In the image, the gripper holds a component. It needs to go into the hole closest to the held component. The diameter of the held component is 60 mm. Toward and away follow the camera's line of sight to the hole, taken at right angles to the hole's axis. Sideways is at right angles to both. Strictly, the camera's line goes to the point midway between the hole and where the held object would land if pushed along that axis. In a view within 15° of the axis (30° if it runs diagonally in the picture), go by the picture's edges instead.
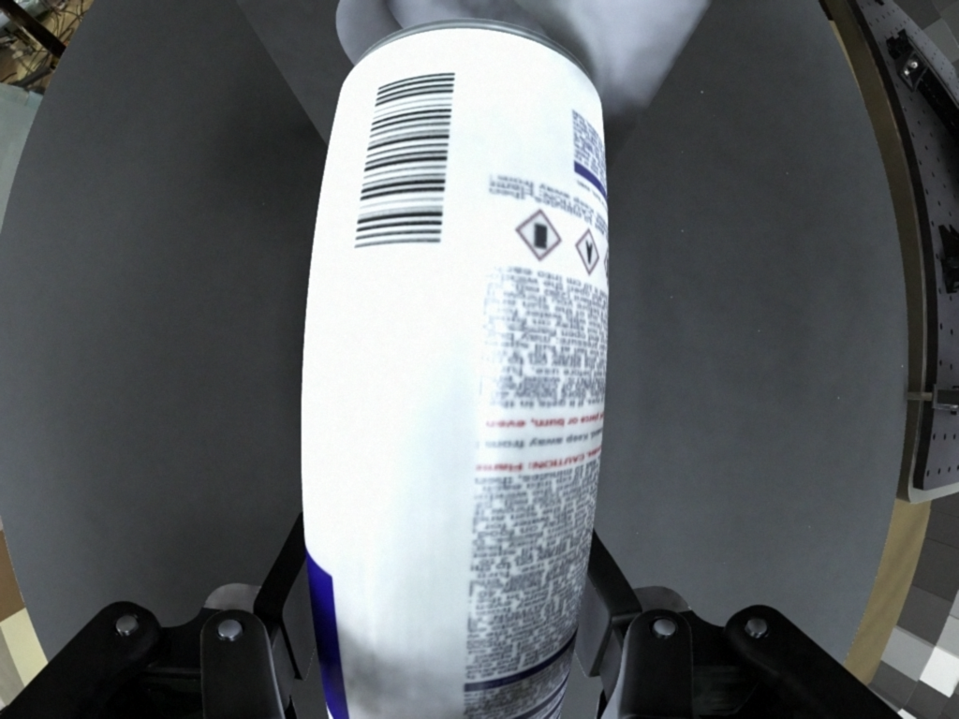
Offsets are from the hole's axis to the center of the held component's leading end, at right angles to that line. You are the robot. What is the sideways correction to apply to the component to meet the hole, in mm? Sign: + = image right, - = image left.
-11.0 mm
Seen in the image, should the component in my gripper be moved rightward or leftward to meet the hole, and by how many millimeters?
Leftward, 11.0 mm
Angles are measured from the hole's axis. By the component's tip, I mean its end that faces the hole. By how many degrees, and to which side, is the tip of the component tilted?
19° to the left
